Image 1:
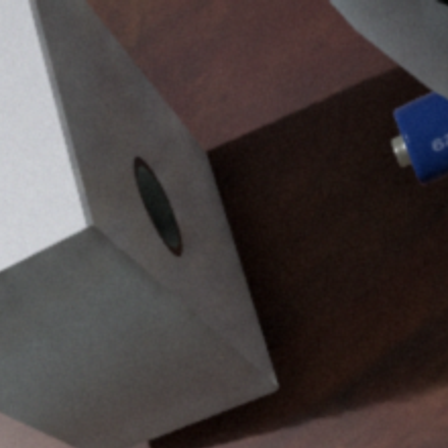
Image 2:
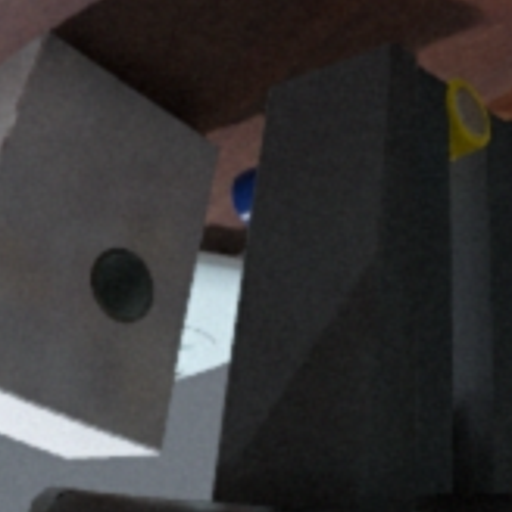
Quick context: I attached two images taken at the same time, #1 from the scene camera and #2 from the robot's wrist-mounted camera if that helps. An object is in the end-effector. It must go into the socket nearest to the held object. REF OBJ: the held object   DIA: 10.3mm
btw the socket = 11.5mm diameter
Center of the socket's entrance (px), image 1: [158, 207]
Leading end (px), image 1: [395, 154]
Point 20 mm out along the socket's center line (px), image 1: [304, 134]
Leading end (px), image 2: [247, 203]
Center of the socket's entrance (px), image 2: [122, 285]
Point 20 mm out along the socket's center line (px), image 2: [193, 263]
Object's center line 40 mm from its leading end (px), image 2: [447, 122]
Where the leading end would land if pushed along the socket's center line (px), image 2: [143, 240]
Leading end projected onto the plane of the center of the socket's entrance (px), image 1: [191, 250]

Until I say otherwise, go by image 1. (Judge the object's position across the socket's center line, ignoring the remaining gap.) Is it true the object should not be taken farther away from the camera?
Yes

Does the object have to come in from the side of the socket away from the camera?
Yes

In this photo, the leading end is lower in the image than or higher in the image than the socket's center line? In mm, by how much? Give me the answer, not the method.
Lower, 7.1 mm

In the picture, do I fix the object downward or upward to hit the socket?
Fix it upward in the picture.

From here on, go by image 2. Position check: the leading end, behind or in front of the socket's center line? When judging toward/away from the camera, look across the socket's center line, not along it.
Behind

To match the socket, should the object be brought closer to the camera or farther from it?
Closer
